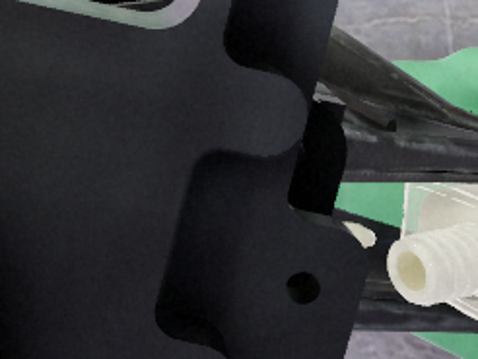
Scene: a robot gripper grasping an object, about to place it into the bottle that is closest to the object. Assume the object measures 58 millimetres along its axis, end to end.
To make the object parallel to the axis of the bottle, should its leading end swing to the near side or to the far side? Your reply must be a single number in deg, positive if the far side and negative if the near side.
2
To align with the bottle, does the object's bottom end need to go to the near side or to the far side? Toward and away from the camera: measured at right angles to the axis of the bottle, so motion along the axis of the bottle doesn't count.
near side
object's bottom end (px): (371, 238)
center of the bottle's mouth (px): (409, 271)
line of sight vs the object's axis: 53 degrees
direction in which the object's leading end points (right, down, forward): [0.93, 0.17, 0.32]
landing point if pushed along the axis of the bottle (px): (387, 235)
